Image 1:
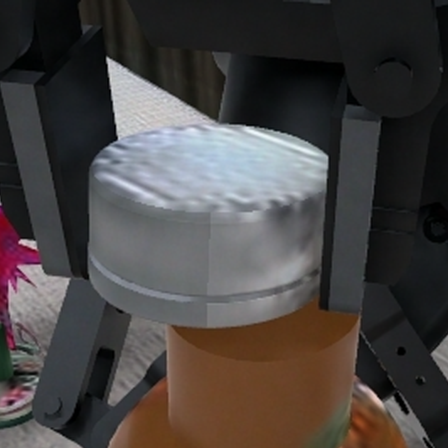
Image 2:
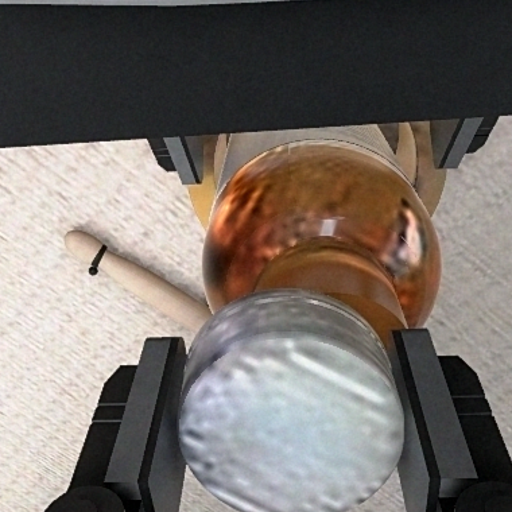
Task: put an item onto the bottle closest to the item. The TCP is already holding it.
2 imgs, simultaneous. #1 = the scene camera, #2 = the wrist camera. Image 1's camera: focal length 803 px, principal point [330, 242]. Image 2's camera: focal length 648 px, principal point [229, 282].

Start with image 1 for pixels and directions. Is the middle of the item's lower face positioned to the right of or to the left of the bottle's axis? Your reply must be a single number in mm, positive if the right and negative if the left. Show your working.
Leading end at [212, 264], bottle at [264, 299]
Gap along the axis ≈ 5.8 mm
Pushed straight on, it lands at [213, 292]
Its miss has a component of 50.3 px to the left
Scale that way ≈ 5.76 px/mm
Offset = 50.3 / 5.76 = 8.7 mm
=> -8.7

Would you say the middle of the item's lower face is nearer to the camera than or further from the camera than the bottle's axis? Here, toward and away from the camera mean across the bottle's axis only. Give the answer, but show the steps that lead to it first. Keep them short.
Image 1: leading end at [212, 264], bottle at [264, 299]
Image 2: leading end at [286, 380], bottle at [331, 365]
Let g be the gap along the axis, d the offset away from image 1's camera, and s the offset to the right in image 1
s ≈ -8.7 mm
In image 1 it looks 6.0 mm out along the axis: 0.82 g + 0.57 d + 0.02 s = 6.0
In image 2 it looks 2.6 mm out along the axis: 0.57 g - 0.81 d - 0.16 s = 2.6
Solving: g = 5.8 mm, d = 2.6 mm
=> further

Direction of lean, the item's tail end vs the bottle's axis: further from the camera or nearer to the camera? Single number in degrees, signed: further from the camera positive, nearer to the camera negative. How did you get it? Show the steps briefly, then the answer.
Leading end at [212, 264]
10 mm back along its center line: [212, 211]
If it were straight, that would be at [210, 213]
The difference has a component of 2.0 px further from the camera
At about 2.9 px/mm, that's 2.0 / 2.9 = 0.7 mm
Its tail end leans asin(0.7 / 10) = 4° that way, so its leading end points nearer to the camera
=> 4

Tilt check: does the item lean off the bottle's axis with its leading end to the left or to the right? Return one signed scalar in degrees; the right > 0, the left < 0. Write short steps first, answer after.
Leading end at [212, 264]
10 mm back along its center line: [212, 211]
If it were straight, that would be at [210, 213]
The difference has a component of 2.3 px to the right
At about 6.09 px/mm, that's 2.3 / 6.09 = 0.4 mm
Its tail end leans asin(0.4 / 10) = 2° that way, so its leading end points to the left
=> -2
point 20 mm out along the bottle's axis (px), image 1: [263, 197]
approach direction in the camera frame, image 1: [-0.04, 0.86, 0.51]
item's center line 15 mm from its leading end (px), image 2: [286, 425]
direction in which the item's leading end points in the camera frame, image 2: [0.08, -0.39, 0.92]
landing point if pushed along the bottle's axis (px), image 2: [286, 364]
